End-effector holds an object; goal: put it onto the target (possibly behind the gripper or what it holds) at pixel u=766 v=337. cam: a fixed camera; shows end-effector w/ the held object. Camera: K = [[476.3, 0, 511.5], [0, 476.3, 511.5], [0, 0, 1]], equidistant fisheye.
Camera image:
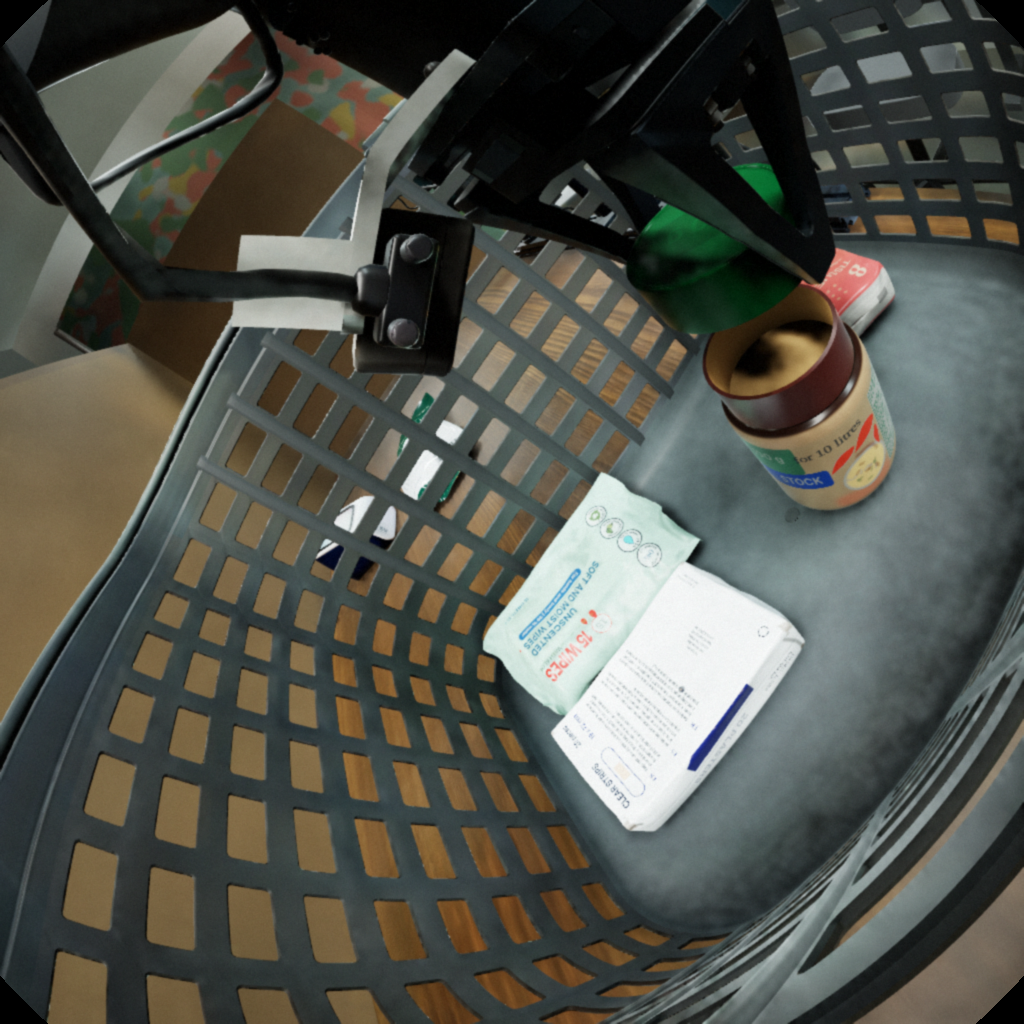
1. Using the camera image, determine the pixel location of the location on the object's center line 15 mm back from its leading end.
(710, 232)
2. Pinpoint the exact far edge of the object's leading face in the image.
(707, 231)
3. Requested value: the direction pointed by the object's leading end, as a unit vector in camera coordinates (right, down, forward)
[0.74, 0.44, 0.51]
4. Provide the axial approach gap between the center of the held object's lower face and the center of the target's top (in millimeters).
29.7 mm
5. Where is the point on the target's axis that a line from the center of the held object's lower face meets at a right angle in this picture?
(725, 280)
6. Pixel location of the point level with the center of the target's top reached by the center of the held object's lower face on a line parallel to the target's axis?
(774, 320)
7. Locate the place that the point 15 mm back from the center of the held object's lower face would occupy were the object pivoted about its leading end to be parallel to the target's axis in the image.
(710, 232)
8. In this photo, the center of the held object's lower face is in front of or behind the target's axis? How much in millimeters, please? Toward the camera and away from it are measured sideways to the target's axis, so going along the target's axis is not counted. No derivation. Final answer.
behind, 5.8 mm
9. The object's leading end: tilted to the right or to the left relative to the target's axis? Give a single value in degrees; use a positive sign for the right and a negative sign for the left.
-1
